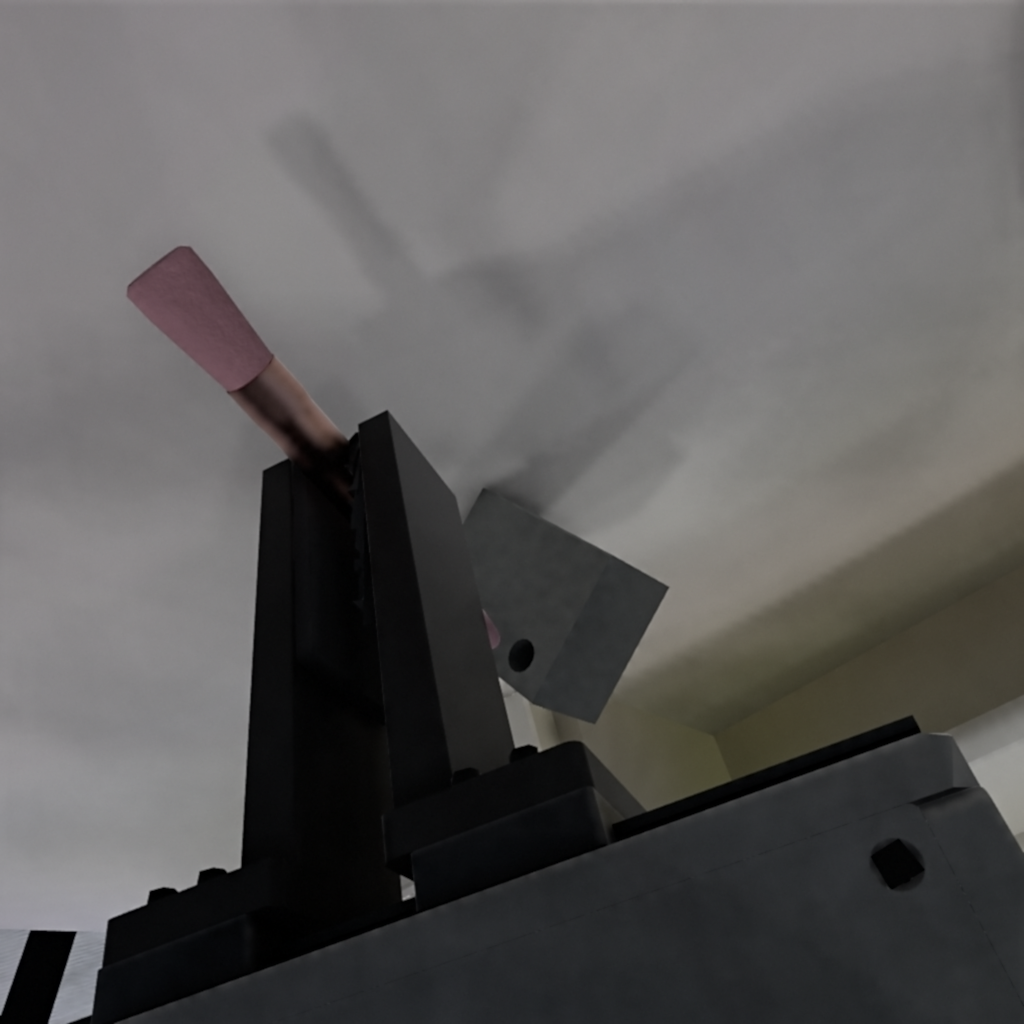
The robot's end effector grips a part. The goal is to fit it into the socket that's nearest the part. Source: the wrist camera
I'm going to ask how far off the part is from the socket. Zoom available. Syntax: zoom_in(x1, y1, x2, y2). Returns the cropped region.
zoom_in(440, 610, 540, 710)
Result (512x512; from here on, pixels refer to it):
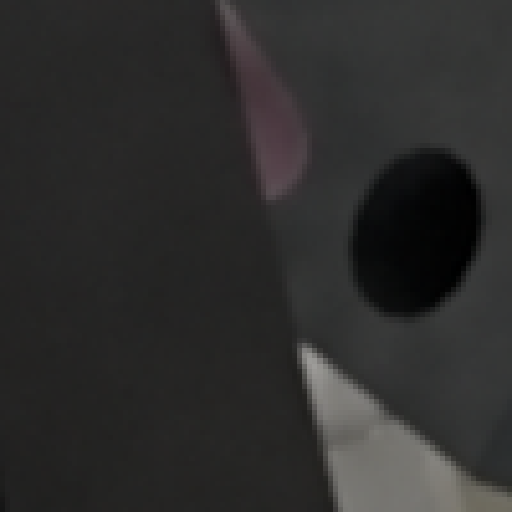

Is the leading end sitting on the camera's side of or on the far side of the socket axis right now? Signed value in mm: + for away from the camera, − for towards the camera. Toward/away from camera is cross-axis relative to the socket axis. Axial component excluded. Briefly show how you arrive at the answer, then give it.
Leading end at [273, 169], socket at [415, 233]
Gap along the axis ≈ 11.0 mm
Pushed straight in, it lands at [421, 225]
Its miss has a component of 2.4 px towards the camera
Scale that way ≈ 14.61 px/mm
Offset = 2.4 / 14.61 = 0.2 mm
Answer: -0.2

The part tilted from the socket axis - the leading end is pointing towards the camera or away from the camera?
away

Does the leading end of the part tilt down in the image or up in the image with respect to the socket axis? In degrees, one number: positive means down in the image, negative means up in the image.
17

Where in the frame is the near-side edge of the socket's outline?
[477, 256]

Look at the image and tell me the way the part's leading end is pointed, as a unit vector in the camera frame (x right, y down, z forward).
[0.41, 0.58, 0.70]

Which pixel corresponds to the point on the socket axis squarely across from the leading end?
[268, 177]

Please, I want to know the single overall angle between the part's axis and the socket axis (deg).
19 degrees
